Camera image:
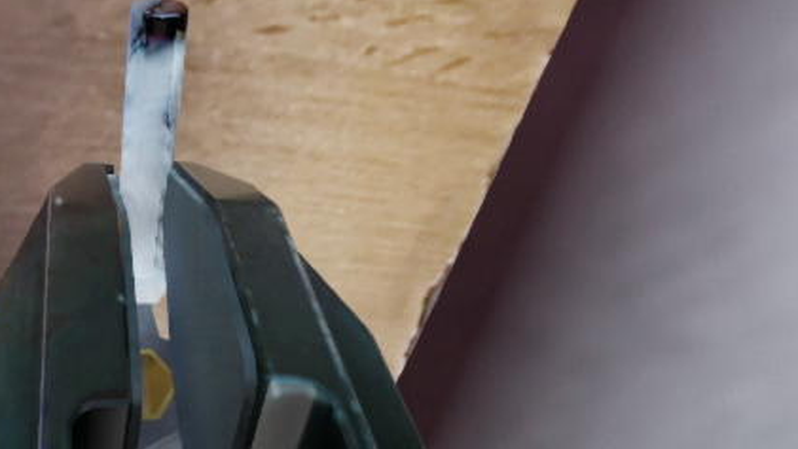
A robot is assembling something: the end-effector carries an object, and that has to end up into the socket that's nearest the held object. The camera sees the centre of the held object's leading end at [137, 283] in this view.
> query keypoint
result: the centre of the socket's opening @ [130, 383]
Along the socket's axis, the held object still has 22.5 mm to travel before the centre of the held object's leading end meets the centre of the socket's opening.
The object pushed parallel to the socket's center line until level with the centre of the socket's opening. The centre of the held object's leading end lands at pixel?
[139, 381]
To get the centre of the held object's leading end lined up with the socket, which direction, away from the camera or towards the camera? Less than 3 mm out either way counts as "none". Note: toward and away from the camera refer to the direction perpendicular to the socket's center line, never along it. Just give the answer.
none
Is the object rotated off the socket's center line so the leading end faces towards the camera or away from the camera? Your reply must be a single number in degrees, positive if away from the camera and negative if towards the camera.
1
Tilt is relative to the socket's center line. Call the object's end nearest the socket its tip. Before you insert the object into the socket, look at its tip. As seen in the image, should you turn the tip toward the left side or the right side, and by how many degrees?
The right side, 5 degrees
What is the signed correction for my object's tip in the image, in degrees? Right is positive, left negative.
5°
